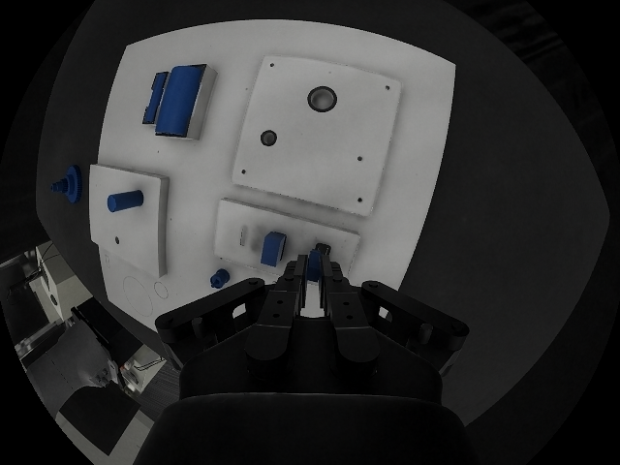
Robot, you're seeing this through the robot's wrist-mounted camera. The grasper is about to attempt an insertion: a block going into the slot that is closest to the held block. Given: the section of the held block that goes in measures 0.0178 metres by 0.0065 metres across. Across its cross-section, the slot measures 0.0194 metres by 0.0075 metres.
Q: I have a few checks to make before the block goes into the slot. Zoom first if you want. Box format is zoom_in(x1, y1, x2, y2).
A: zoom_in(270, 210, 370, 310)
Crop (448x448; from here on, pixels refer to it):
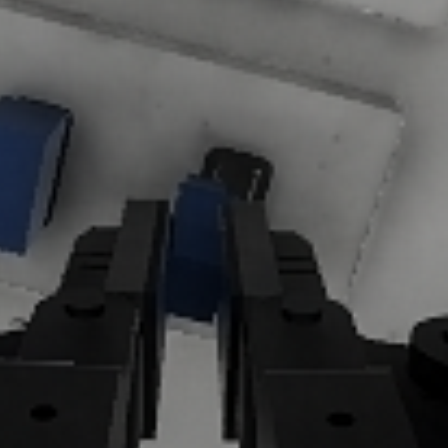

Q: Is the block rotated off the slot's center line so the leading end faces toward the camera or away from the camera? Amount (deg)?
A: Away, 1 degree
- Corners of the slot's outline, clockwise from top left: (218, 158), (260, 169), (231, 268), (190, 258)
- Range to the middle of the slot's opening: 17.1 cm
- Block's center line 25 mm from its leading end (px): (191, 286)
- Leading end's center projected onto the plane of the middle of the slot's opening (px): (194, 218)
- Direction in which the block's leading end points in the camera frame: [0.02, -0.25, 0.97]
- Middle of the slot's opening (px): (225, 214)
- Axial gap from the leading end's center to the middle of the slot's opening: 2.8 mm
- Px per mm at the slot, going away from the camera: 5.3
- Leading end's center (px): (193, 224)

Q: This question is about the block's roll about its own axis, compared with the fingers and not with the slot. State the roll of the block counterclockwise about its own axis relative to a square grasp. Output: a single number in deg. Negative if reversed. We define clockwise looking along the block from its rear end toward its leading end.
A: -14

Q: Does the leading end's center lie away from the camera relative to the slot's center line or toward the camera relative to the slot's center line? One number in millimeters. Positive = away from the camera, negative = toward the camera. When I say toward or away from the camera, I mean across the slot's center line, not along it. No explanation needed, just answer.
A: 1.8
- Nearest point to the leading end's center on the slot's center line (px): (224, 220)

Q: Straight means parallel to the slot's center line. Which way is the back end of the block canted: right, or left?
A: It's canted right.

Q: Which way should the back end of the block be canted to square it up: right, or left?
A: It should be canted left.
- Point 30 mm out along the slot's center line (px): (213, 289)
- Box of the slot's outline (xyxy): [190, 158, 260, 268]
